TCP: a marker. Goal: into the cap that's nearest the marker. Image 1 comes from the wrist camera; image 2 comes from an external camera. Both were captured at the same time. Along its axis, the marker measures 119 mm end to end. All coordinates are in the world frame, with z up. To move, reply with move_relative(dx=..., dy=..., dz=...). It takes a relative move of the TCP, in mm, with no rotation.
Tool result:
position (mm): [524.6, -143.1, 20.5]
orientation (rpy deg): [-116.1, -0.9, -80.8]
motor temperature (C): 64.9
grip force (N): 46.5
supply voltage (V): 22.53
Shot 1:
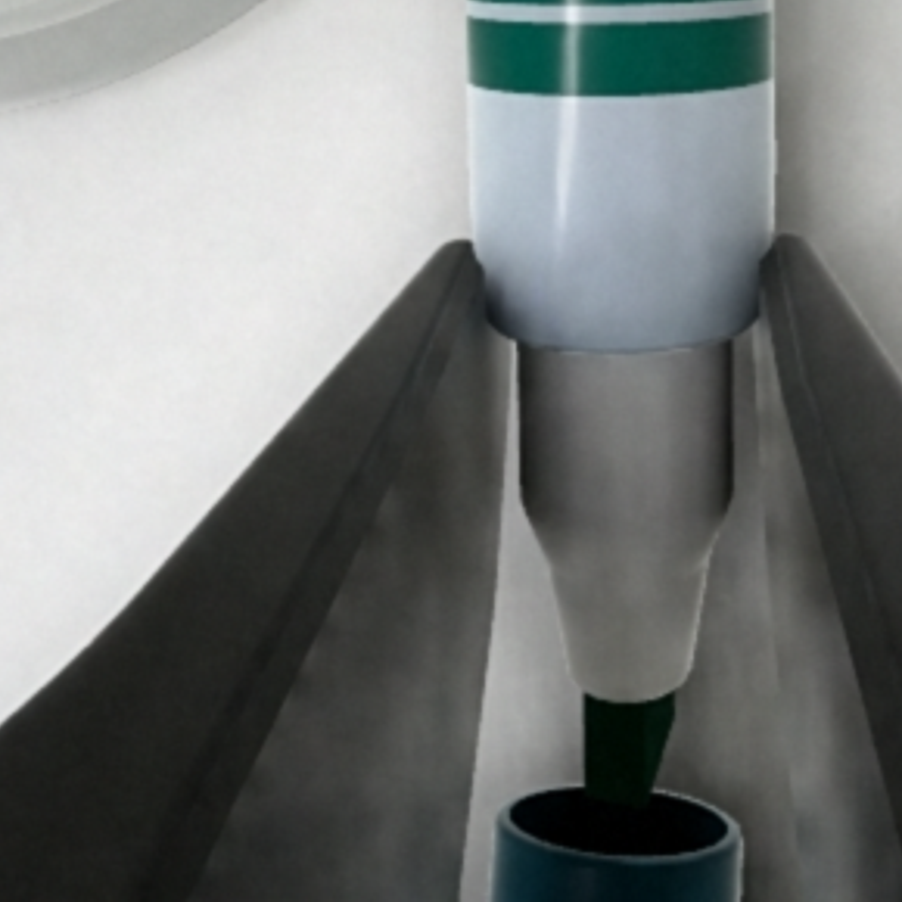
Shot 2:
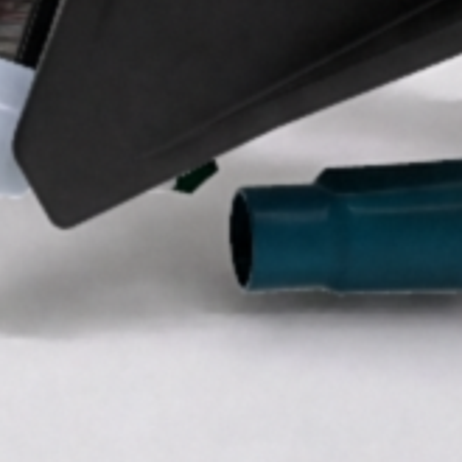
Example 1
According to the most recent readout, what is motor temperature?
64.9 C
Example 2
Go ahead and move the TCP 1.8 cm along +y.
move_relative(dx=0.0, dy=18.0, dz=0.0)
